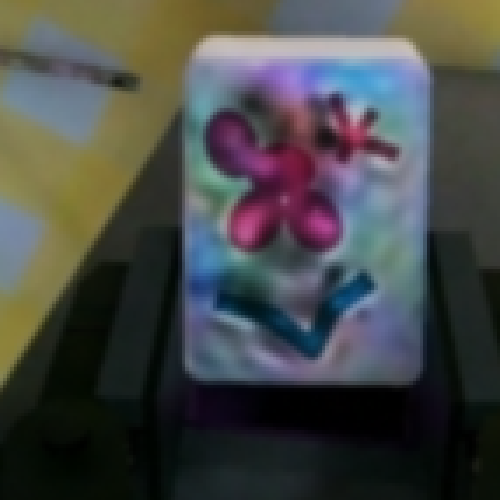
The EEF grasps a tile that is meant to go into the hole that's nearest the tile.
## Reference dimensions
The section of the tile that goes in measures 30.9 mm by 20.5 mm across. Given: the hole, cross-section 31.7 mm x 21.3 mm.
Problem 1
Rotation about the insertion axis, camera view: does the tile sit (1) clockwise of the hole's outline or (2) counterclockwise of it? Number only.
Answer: 2
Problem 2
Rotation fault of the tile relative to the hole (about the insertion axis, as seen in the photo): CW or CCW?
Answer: CCW
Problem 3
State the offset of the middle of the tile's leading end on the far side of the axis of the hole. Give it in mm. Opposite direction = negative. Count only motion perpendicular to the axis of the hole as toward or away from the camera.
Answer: -0.2
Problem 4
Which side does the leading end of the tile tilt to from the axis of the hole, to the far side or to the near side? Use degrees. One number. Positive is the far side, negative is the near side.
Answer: -10
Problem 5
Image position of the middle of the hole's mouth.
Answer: (297, 382)
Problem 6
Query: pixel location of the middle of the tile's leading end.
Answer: (302, 355)
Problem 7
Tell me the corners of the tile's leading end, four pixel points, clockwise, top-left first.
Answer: (198, 324), (406, 329), (421, 390), (184, 386)
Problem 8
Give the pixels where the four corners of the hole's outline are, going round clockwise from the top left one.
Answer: (200, 329), (413, 351), (407, 442), (166, 416)
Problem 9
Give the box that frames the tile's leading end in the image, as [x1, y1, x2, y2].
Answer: [184, 324, 421, 390]
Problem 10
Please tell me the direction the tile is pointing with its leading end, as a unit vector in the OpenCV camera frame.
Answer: [-0.04, 0.97, 0.24]
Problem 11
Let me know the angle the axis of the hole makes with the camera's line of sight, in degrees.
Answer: 55 degrees
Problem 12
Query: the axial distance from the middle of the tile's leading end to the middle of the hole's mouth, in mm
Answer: 4.6 mm
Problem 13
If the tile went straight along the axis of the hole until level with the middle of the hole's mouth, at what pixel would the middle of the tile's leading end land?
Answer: (301, 383)
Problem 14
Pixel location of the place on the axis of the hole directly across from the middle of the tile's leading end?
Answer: (298, 354)
